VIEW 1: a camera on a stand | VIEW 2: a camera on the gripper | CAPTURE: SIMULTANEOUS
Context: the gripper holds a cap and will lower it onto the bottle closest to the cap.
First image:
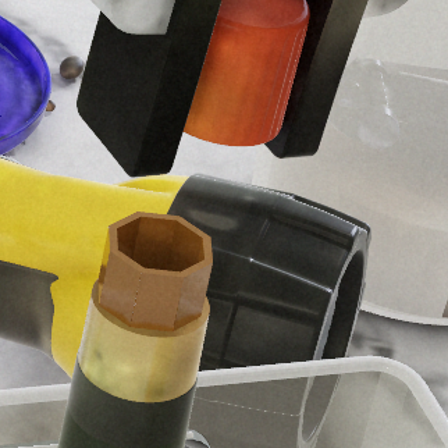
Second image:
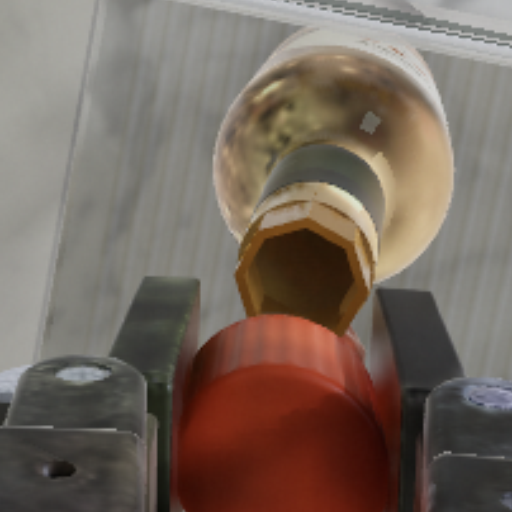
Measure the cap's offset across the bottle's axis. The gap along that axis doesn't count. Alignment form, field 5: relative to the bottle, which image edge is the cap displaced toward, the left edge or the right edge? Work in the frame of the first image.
Right edge

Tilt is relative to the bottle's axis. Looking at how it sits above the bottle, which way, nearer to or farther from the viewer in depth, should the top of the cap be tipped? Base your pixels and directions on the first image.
Toward the viewer

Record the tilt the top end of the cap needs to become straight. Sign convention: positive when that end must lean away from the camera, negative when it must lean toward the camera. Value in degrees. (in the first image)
-2°

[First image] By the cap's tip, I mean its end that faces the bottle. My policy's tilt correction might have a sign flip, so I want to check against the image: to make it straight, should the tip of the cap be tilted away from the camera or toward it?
The tip should be tilted away from the camera.

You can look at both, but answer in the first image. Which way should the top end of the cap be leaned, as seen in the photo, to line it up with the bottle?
Left

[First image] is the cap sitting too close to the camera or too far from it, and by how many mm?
too close to the camera, 4.8 mm

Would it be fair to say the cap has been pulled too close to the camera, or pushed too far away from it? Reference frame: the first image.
pulled

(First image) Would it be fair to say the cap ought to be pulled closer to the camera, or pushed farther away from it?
pushed
